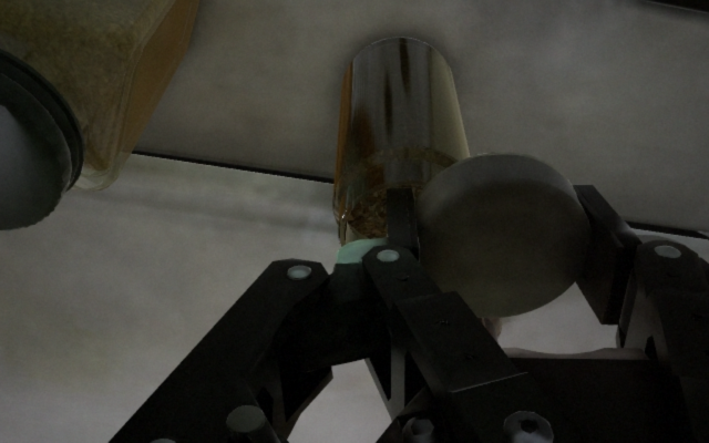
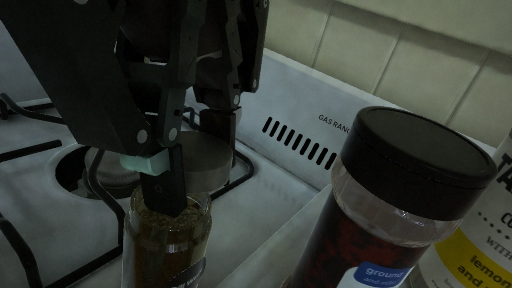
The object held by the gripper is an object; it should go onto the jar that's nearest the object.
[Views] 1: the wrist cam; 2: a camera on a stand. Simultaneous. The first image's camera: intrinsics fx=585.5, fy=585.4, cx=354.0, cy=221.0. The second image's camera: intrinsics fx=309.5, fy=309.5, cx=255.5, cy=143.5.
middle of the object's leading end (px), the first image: (492, 224)
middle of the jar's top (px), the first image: (407, 235)
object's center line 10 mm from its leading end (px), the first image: (499, 247)
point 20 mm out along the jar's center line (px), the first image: (410, 288)
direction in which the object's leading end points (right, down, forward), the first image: [0.02, -0.58, 0.82]
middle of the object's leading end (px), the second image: (190, 169)
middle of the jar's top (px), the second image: (172, 200)
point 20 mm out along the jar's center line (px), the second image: (177, 167)
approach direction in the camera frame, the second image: [-0.24, 0.84, 0.49]
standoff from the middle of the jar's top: 2.9 mm
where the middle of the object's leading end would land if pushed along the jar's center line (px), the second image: (189, 174)
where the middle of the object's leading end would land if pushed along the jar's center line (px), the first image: (490, 217)

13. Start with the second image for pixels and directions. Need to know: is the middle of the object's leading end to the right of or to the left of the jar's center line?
right

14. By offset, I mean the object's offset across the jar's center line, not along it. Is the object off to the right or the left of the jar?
It's off to the right.

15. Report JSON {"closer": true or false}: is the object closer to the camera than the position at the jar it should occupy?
{"closer": false}

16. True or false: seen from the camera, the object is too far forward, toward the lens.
False

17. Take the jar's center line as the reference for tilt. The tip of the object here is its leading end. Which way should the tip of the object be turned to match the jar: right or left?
Left

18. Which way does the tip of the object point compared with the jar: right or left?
Right

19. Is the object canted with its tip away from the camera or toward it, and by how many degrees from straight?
Tip toward the camera, 3°

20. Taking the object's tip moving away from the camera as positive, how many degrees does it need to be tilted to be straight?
3°
